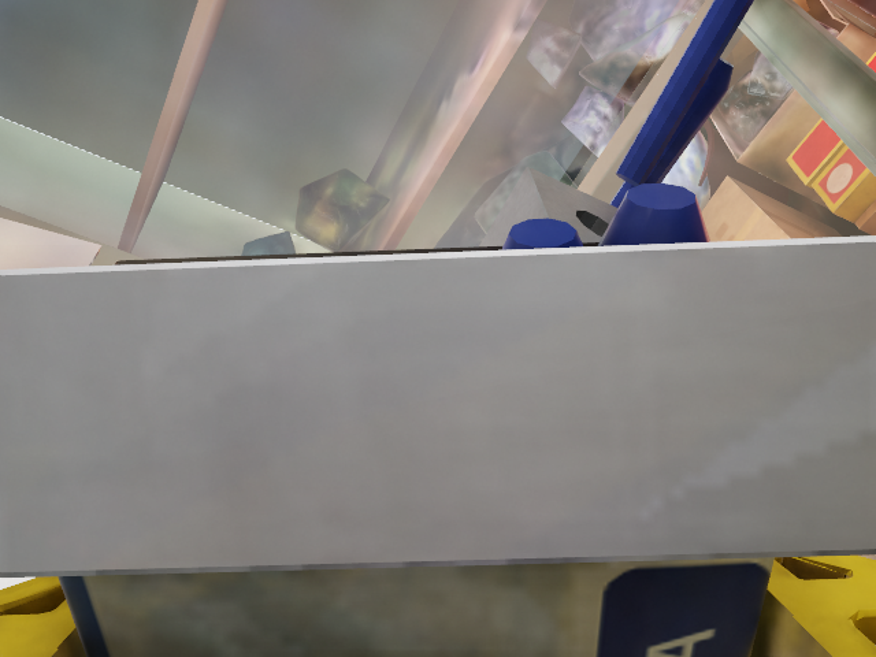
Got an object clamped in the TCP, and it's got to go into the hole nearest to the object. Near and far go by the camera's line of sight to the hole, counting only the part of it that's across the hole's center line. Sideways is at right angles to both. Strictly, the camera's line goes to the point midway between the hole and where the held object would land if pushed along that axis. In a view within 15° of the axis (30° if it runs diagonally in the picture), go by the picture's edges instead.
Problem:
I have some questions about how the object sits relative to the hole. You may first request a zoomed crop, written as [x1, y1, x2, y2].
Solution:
[510, 50, 730, 270]
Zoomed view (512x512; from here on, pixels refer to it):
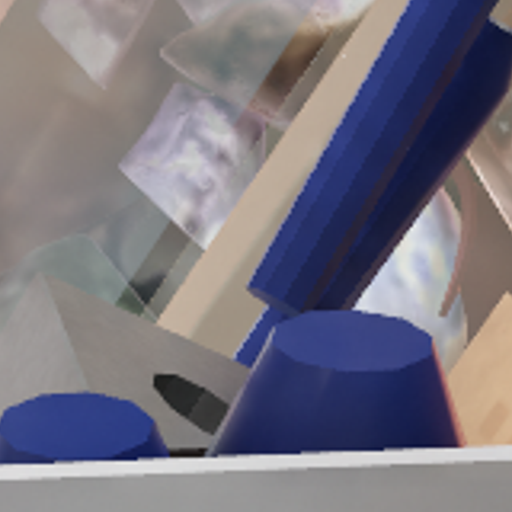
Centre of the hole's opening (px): [204, 408]
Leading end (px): [275, 303]
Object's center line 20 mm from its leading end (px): [367, 145]
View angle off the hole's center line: 73°
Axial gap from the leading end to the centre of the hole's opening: 13.3 mm
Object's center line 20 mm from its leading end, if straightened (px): [378, 148]

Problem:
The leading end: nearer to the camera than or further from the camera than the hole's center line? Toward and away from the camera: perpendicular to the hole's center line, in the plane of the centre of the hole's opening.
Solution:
Further

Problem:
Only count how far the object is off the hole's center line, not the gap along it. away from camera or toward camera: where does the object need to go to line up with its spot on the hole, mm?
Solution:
toward camera, 4.5 mm

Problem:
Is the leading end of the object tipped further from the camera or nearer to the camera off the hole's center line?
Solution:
Nearer

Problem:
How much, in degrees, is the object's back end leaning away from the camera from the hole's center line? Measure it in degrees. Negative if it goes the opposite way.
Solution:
22
